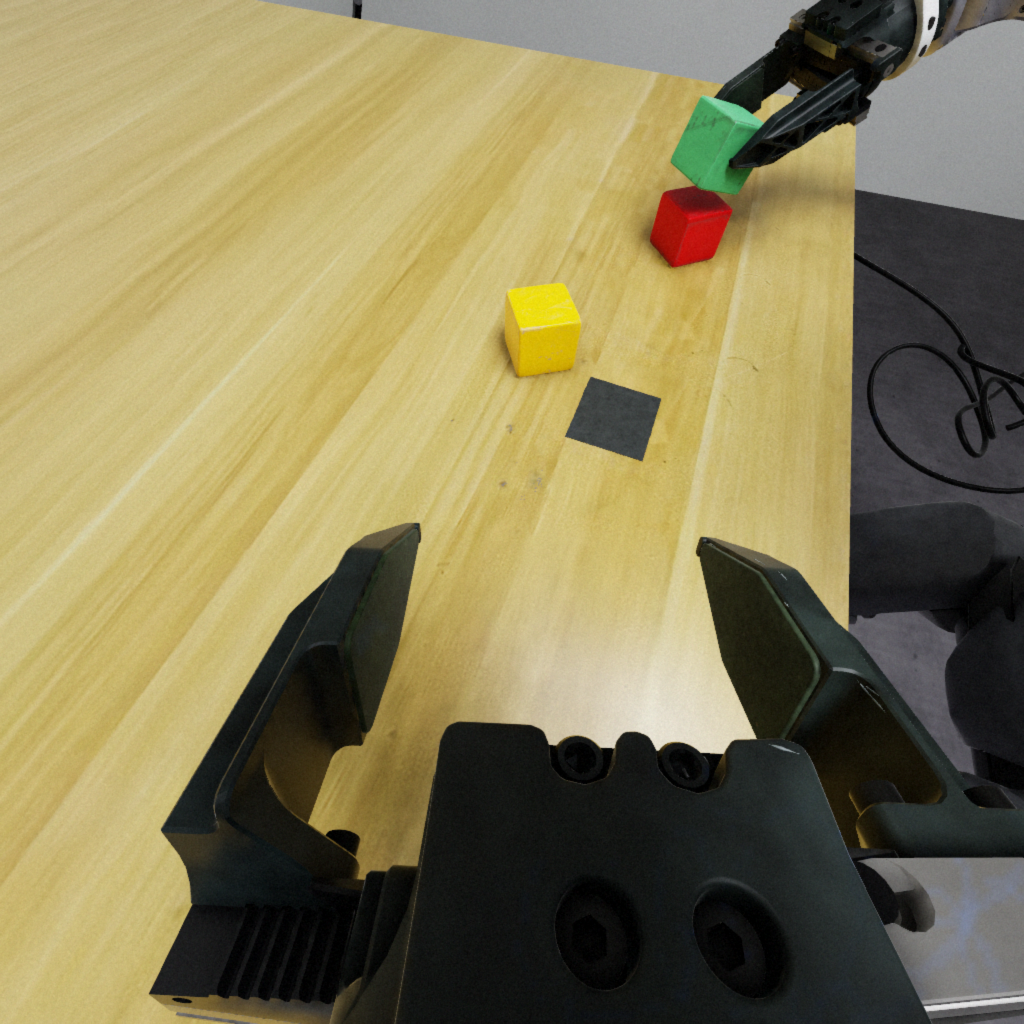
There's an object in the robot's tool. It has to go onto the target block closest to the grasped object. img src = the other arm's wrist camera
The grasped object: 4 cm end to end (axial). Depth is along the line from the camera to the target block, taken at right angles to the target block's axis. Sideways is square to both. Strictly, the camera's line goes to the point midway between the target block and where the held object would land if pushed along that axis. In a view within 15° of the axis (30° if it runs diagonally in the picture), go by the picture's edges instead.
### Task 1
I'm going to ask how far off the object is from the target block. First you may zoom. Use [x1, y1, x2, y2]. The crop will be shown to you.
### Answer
[590, 80, 760, 250]
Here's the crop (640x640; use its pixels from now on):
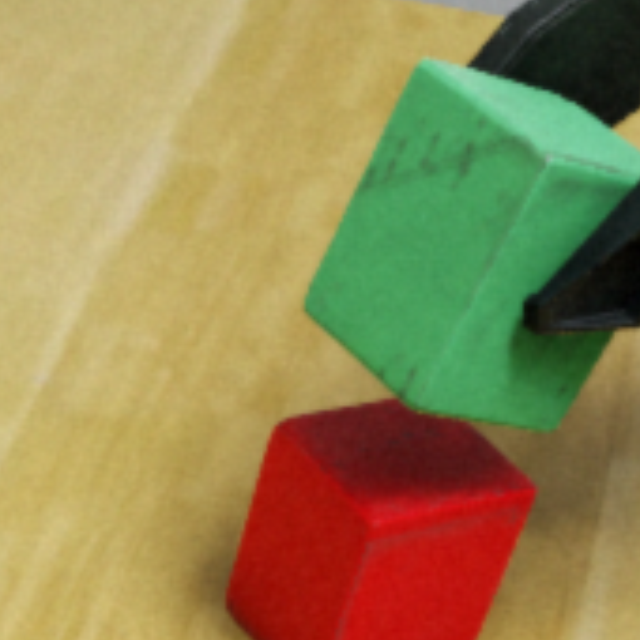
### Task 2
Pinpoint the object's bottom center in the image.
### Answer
(425, 373)
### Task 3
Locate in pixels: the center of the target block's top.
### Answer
(406, 451)
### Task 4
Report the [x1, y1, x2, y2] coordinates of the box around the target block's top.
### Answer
[271, 385, 544, 521]
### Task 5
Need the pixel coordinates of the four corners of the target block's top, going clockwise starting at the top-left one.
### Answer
(271, 416), (435, 385), (544, 486), (374, 521)
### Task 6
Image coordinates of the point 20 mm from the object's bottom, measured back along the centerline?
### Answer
(489, 254)
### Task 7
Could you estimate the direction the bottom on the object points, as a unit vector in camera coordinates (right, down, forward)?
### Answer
[-0.28, 0.56, 0.78]
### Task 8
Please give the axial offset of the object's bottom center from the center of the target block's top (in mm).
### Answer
17.0
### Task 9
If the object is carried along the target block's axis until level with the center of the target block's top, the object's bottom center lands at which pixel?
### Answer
(393, 465)
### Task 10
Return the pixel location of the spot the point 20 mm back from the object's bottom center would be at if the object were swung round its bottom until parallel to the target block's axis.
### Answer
(466, 254)
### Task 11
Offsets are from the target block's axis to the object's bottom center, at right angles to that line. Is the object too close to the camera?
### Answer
Yes.
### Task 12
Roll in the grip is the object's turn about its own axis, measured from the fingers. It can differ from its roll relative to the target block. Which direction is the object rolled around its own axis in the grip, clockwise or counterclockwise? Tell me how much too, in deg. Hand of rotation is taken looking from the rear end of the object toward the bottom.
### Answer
0.7 degrees counterclockwise
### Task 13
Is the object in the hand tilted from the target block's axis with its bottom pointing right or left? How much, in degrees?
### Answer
11.4 degrees left
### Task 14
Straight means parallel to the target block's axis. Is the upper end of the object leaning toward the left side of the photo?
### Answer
No
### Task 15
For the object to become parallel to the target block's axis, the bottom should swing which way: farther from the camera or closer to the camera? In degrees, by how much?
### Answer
10.7 degrees farther
